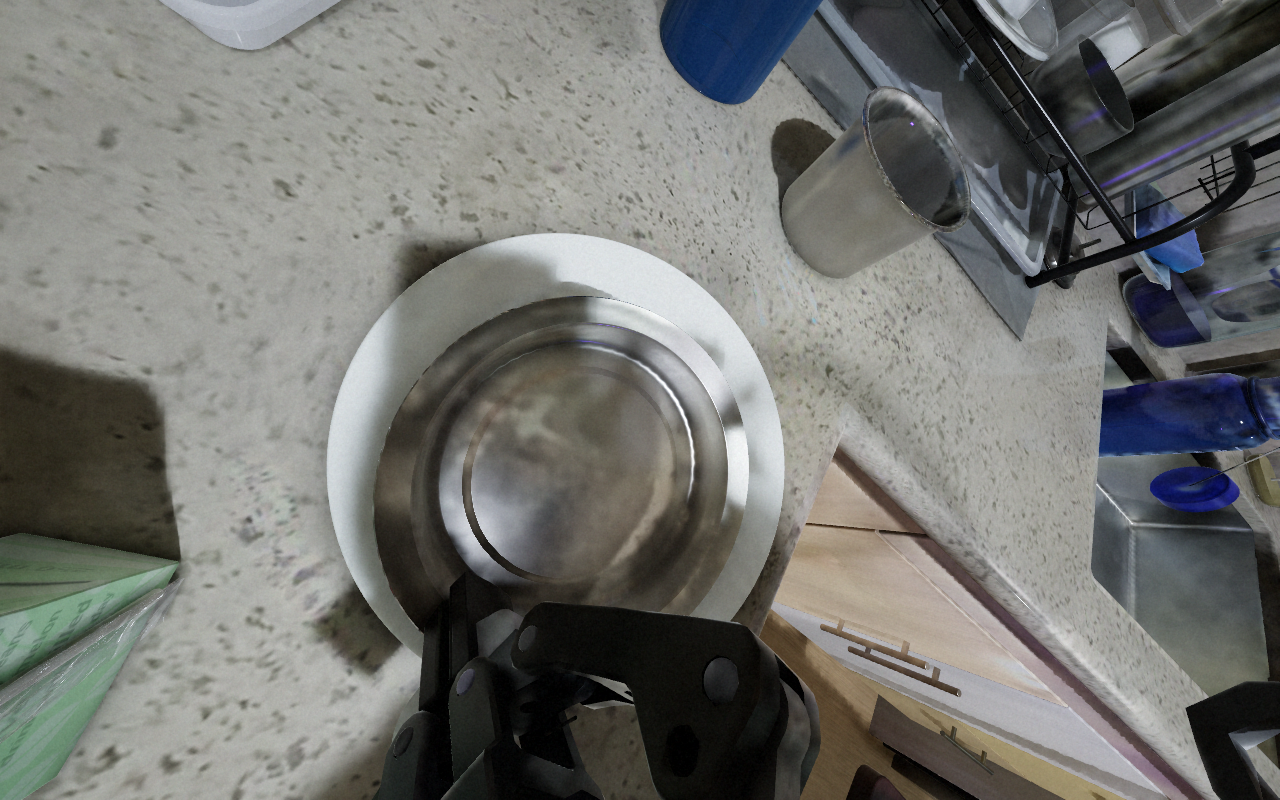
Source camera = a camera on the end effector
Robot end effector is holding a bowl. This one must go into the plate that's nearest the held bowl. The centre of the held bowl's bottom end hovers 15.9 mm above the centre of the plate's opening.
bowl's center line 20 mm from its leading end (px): (599, 482)
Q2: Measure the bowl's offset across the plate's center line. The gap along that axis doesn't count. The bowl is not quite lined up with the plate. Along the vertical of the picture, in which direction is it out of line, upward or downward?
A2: Downward
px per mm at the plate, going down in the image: 2.0
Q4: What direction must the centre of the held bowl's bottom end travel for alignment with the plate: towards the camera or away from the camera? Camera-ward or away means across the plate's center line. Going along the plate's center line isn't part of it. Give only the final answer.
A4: away
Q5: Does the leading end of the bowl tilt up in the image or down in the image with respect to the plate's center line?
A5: up
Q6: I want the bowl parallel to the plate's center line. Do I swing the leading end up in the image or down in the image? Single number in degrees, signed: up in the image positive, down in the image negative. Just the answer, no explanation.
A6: -12
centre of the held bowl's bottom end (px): (582, 473)
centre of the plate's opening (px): (616, 438)
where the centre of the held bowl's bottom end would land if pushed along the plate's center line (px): (573, 474)
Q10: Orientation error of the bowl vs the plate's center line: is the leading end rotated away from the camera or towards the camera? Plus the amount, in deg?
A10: 0 degrees
